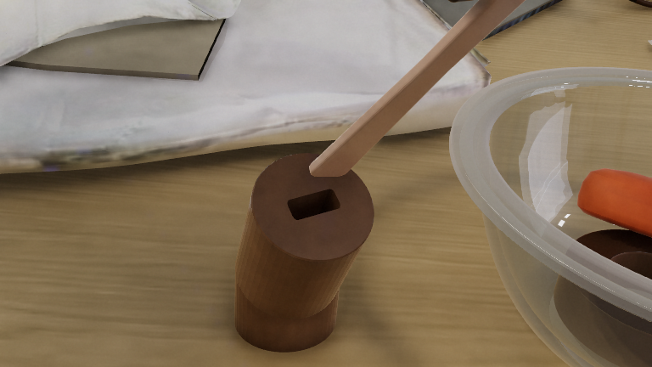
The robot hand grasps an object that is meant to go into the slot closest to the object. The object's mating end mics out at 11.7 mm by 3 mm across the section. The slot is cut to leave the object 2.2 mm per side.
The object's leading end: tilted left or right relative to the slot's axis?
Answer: left
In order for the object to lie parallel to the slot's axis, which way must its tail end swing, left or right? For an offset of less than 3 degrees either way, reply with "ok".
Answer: left
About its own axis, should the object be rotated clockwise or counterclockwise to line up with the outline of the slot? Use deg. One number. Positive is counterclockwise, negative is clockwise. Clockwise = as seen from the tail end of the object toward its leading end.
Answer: 11
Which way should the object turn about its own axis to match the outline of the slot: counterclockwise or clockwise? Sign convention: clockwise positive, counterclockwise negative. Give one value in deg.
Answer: -11
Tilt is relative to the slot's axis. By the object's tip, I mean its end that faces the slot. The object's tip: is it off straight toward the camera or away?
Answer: Away, by 2°.
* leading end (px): (324, 172)
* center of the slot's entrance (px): (314, 204)
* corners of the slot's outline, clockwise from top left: (285, 200), (332, 188), (342, 207), (294, 221)
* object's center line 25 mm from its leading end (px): (364, 133)
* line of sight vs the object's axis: 36 degrees
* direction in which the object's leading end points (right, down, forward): [-0.42, 0.39, 0.82]
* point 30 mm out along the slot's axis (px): (335, 149)
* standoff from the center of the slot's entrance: 16.9 mm
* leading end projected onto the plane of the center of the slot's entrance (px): (313, 202)
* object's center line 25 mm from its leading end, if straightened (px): (344, 121)
